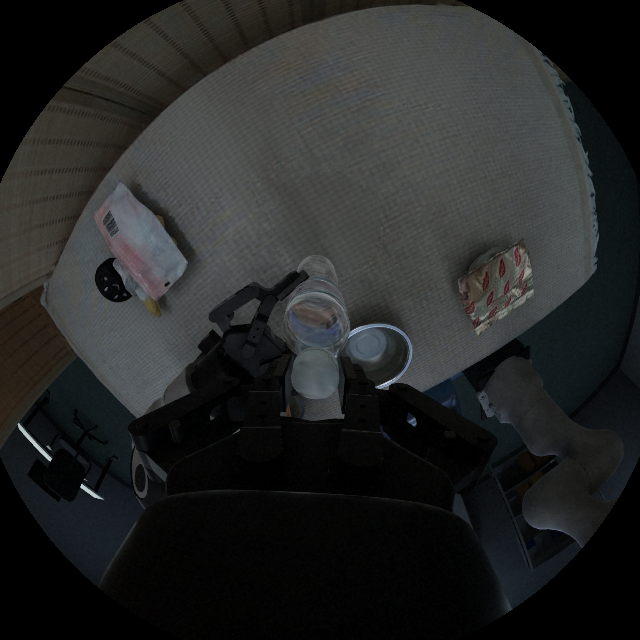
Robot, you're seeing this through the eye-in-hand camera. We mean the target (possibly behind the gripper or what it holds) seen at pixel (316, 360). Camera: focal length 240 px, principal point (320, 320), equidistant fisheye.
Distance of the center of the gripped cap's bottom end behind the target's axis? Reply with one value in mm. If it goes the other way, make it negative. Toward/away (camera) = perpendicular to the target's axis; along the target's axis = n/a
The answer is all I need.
+2.1
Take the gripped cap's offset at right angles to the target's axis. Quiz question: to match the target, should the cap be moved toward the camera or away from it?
Toward it
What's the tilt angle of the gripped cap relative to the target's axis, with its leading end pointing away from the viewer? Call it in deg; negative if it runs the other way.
+10
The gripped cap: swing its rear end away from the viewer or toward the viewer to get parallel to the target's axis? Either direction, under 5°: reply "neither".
Away
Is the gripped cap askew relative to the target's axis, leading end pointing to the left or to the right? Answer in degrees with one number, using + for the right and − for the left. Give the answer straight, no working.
+2
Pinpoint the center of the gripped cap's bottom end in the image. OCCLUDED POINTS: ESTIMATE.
(315, 367)
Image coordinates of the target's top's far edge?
(316, 374)
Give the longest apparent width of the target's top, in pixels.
37 px
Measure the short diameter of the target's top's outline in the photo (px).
29 px
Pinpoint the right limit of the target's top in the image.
(334, 360)
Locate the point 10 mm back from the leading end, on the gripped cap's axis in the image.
(315, 375)
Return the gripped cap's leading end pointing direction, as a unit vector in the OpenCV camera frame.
[0.02, -0.30, 0.95]
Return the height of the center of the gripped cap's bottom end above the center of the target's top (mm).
5.2 mm
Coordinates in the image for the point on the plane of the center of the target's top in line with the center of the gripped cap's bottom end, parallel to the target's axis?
(315, 363)
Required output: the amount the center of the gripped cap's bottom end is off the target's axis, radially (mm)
2.2 mm
